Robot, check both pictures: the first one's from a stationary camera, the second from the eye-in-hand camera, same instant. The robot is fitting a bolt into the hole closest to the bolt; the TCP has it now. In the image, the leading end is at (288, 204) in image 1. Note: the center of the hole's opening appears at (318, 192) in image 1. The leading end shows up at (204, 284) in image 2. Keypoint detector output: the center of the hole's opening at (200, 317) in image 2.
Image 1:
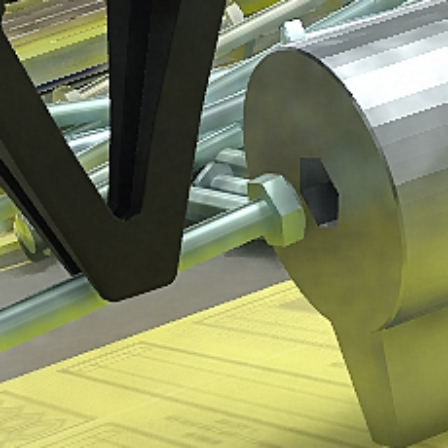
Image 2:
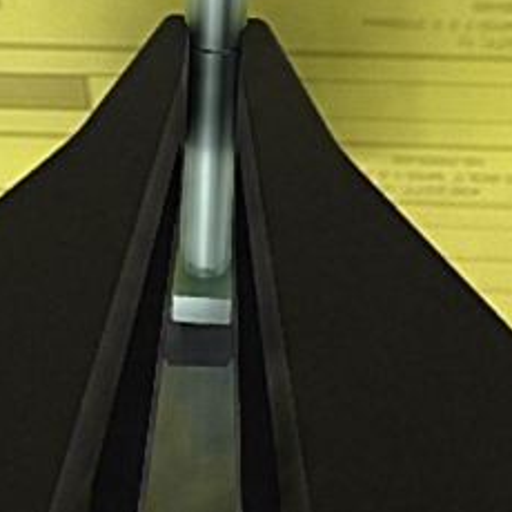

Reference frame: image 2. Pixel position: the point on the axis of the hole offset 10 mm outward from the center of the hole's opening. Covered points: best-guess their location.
(199, 270)

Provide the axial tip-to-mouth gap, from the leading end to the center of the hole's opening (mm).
6.6

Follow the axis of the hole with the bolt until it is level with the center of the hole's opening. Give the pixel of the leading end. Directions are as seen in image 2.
(205, 315)

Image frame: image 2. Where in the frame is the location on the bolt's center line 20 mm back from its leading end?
(209, 172)

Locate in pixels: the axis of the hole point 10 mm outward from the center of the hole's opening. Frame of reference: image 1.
(274, 207)

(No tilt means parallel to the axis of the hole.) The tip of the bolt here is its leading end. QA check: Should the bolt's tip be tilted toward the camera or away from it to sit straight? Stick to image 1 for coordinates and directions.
The tip should be tilted 3.8° away from the camera.

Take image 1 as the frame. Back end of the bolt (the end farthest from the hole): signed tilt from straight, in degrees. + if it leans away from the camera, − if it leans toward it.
3.8°

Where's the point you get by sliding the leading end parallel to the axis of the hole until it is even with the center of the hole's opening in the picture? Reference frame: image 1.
(317, 194)

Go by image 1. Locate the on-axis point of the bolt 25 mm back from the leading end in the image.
(176, 252)

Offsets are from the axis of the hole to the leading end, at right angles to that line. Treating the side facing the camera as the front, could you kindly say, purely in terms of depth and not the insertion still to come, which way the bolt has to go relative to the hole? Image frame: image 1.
Toward the front

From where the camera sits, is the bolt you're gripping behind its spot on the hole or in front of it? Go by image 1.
Behind

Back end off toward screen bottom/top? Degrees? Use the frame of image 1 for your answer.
Toward screen bottom, 4.2°

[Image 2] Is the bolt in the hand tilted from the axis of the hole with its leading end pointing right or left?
left

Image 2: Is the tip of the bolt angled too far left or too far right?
Too far left

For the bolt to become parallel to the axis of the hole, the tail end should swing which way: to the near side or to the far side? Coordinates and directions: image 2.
near side

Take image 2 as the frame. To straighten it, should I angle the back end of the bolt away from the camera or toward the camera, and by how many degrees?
Toward the camera, 4.5 degrees

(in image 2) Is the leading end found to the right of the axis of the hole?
yes

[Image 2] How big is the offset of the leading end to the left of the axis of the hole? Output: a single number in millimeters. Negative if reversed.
-0.6
